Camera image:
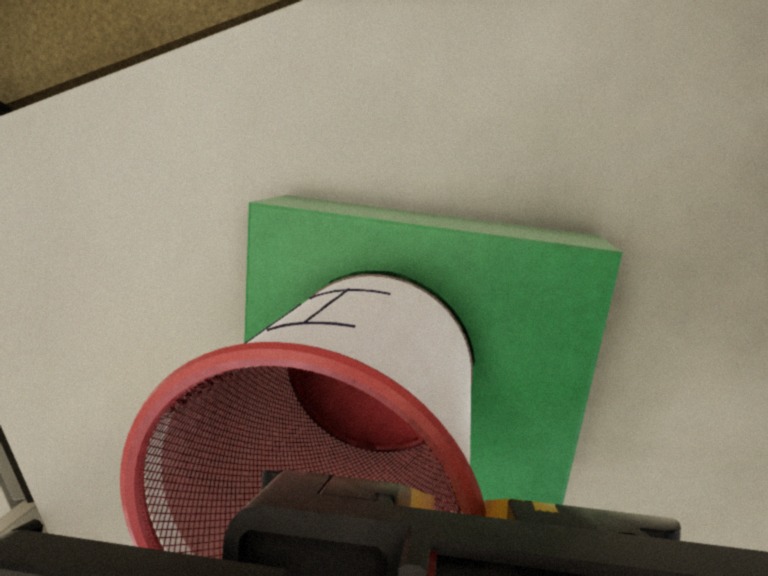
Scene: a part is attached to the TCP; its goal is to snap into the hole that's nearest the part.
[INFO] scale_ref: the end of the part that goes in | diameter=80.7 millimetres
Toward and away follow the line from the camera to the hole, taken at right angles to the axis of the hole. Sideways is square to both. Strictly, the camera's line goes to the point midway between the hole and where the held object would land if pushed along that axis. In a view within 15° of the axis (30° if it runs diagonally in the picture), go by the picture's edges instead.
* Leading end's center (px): (376, 365)
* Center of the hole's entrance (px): (377, 364)
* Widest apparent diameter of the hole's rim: 191 px
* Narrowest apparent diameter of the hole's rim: 173 px
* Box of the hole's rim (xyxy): [287, 270, 474, 450]
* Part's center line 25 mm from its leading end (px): (362, 392)
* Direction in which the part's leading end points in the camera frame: [0.20, -0.25, 0.95]
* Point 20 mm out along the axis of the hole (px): (367, 383)
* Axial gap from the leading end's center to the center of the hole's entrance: 10.5 mm
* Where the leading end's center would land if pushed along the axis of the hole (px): (381, 356)
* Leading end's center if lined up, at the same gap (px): (372, 373)
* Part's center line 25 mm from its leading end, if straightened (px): (362, 392)

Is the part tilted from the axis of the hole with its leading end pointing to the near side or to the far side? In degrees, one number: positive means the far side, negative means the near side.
0

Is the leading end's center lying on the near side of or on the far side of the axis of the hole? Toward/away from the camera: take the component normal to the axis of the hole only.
Near side

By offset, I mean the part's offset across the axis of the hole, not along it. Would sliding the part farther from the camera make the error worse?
No
